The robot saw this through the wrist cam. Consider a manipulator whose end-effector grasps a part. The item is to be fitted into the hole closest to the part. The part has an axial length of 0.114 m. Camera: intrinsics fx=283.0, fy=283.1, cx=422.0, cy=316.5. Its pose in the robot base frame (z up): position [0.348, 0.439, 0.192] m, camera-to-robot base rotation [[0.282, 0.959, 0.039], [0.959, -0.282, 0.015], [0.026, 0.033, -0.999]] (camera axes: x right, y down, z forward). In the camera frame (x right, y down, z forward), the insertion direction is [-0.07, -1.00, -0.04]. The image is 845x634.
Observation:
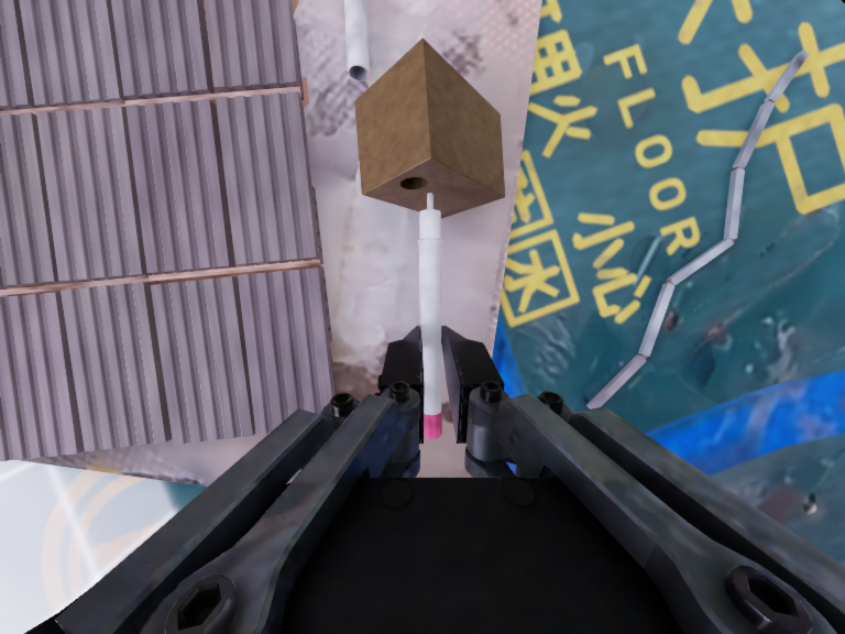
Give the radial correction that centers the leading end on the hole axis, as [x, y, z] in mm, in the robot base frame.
[-1.5, -6.7, 1.5]
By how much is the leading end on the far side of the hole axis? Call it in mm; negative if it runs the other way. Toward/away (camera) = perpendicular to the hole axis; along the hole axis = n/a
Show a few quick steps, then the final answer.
Leading end at (430, 192), hole at (414, 183)
Gap along the axis ≈ 3.7 mm
Pushed straight in, it lands at (429, 184)
Its miss has a component of 1.8 px further from the camera
Scale that way ≈ 0.98 px/mm
Offset = 1.8 / 0.98 = 1.8 mm
Final answer: 1.8
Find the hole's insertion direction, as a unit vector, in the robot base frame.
[-0.98, 0.21, 0.00]
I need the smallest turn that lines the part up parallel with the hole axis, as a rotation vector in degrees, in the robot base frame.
[-1, -5, 3]
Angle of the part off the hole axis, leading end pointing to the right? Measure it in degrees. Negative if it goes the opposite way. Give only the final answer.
4
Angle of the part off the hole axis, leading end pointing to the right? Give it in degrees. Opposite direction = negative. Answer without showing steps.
4
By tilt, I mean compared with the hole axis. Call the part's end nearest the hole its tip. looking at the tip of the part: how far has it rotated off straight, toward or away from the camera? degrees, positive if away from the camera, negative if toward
-5°
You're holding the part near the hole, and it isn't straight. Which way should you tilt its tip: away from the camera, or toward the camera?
away
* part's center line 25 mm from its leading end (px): (430, 249)
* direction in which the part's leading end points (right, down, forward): [-0.01, -0.99, -0.12]
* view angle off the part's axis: 73 degrees
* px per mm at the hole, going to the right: 2.3
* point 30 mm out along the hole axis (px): (418, 251)
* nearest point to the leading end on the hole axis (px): (414, 192)
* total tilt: 6 degrees
